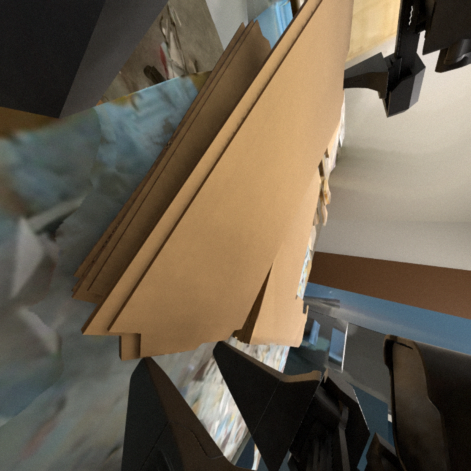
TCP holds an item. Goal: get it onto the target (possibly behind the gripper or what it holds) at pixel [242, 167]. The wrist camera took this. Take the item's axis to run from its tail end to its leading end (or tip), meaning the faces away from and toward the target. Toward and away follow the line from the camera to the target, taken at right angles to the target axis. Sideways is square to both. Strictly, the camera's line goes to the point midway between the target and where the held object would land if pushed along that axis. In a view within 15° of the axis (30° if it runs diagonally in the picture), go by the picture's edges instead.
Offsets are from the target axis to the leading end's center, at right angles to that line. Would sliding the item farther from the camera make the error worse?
No
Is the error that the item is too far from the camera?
No
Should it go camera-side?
No.
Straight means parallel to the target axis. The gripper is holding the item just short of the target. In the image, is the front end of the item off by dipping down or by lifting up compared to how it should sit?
up
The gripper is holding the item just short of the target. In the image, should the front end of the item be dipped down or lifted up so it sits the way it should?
down
